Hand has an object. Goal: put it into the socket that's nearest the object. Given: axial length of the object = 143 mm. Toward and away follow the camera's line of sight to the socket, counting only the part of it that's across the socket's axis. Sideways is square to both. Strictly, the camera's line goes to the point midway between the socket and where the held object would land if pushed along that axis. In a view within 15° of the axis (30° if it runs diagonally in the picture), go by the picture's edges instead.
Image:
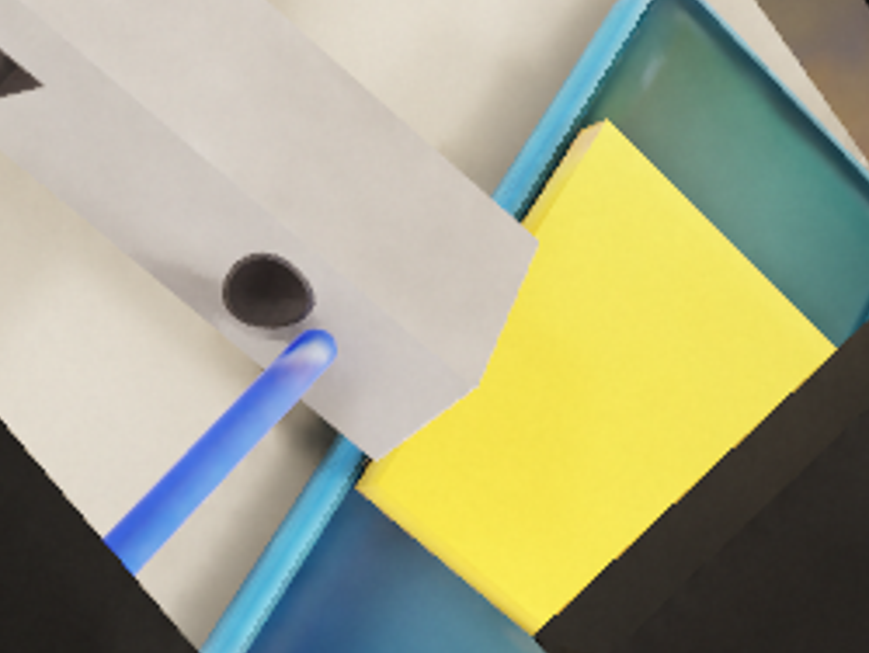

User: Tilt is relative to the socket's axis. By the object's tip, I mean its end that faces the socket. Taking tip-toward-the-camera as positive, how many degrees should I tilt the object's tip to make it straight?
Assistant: -5 degrees

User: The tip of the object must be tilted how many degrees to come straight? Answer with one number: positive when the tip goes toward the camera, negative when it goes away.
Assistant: -5°

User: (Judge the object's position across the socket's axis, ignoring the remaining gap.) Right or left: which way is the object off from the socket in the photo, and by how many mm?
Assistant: Right, 9.6 mm

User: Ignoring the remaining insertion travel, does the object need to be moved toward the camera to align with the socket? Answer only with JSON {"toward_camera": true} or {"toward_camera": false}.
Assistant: {"toward_camera": true}

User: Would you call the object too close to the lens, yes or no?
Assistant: No

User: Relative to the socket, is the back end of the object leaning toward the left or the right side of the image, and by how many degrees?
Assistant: Toward the left side, 11 degrees
